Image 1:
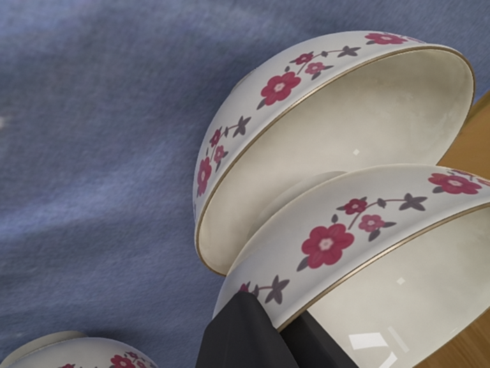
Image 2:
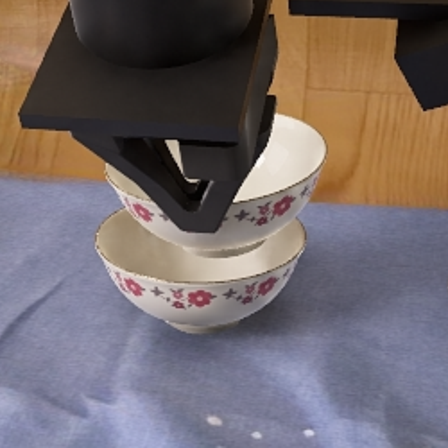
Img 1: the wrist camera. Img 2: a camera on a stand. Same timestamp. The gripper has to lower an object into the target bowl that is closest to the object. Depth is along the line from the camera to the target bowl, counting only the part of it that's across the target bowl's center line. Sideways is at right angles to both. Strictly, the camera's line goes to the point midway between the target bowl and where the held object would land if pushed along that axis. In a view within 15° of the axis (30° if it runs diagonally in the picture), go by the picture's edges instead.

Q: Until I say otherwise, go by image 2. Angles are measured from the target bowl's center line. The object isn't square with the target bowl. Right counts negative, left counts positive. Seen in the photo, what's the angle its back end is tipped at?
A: 4°

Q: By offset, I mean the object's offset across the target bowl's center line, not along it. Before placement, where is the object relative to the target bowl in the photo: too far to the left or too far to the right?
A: It's too far to the right.

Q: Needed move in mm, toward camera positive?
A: -11.3 mm

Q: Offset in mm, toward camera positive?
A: 11.3 mm

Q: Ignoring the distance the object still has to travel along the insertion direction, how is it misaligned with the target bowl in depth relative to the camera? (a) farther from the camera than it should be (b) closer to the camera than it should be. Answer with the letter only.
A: b

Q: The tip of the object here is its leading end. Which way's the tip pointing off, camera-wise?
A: Away from the camera.

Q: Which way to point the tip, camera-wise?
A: Toward the camera.
